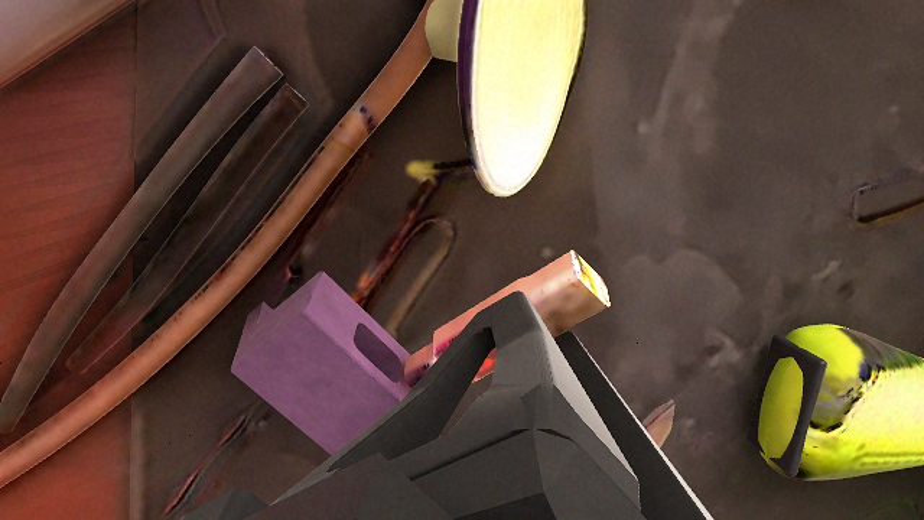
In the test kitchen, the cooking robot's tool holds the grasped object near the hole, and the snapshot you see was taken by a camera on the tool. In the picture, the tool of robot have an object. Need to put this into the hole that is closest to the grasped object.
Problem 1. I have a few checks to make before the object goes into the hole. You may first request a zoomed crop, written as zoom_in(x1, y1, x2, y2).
zoom_in(330, 190, 640, 500)
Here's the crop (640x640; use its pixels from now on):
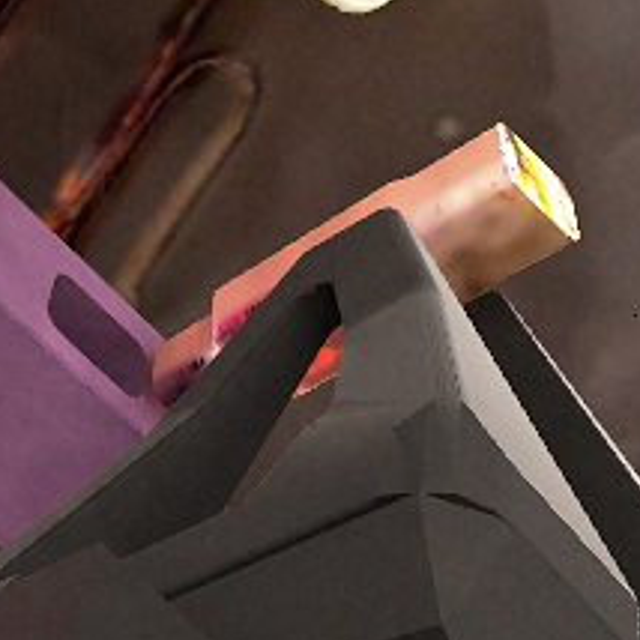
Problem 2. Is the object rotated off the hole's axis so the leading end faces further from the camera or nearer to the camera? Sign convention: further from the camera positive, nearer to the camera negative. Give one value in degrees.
11
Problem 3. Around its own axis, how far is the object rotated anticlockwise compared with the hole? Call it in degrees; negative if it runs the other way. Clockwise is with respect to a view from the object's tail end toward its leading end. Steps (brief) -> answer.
Across its leading end, its midline runs from (153, 366) to (209, 406)
Matched to the hole, that would run from (154, 361) to (208, 411)
So it's rolled about 10° anticlockwise
Answer: 10
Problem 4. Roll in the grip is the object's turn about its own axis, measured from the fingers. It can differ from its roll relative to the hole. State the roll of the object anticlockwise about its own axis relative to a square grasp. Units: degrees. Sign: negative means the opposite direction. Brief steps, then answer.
Across its leading end, its midline runs from (153, 366) to (209, 406)
Square in the fingers, that would run from (154, 361) to (208, 411)
So it's rolled about 11° anticlockwise
Answer: 11
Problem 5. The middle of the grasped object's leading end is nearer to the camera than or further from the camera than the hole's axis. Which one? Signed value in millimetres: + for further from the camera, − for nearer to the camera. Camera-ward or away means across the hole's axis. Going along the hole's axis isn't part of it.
5.9
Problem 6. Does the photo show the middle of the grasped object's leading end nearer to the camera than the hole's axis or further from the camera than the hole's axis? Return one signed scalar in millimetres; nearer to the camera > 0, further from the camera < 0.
-5.9
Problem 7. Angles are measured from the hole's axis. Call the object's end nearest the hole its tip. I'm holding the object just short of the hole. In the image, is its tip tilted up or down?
Up
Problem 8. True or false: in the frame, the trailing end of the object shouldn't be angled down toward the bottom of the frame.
True
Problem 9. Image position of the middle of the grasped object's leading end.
(181, 386)
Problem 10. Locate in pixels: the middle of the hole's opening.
(98, 335)
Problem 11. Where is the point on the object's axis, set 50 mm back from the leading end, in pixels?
(476, 213)
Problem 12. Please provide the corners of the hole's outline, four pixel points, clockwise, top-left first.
(58, 265), (148, 351), (140, 407), (43, 318)
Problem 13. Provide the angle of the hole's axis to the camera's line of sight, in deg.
64°
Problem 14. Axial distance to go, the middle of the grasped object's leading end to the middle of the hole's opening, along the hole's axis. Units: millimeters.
2.7 mm
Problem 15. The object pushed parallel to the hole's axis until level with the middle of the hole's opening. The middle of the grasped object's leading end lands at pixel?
(167, 397)
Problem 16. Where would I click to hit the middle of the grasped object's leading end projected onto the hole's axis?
(113, 324)
